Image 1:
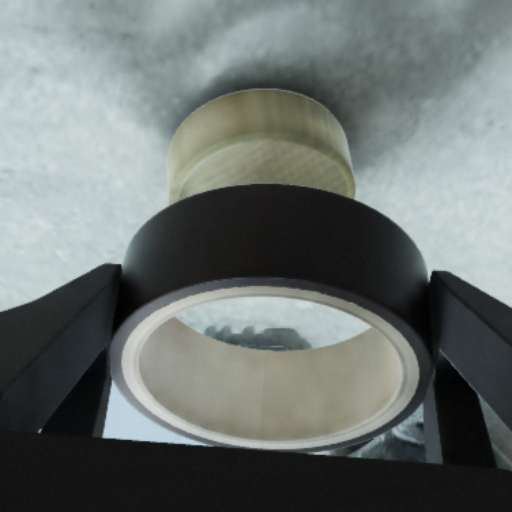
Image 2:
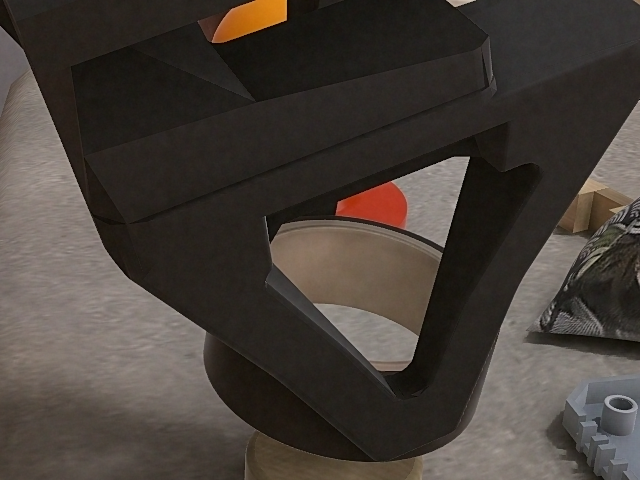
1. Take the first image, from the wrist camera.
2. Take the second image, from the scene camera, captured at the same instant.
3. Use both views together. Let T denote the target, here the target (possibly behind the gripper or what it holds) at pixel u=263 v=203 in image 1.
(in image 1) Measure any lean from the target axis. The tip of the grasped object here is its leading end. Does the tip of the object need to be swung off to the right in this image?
No.

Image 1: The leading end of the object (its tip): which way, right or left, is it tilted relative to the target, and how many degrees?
Right, 9°

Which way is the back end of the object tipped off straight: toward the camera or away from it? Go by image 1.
The back end is tipped away from the camera.

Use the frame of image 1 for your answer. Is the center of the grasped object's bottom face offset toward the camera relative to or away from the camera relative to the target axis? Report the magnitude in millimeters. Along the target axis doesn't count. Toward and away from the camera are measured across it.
0 mm
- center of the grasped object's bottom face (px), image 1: (275, 281)
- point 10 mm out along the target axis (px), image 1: (269, 247)
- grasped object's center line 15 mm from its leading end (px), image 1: (270, 363)
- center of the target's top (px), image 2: (335, 450)
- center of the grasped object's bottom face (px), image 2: (341, 368)
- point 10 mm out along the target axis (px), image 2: (338, 403)
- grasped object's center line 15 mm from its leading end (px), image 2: (357, 298)
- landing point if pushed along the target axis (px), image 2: (335, 449)
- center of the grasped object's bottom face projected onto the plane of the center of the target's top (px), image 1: (264, 204)
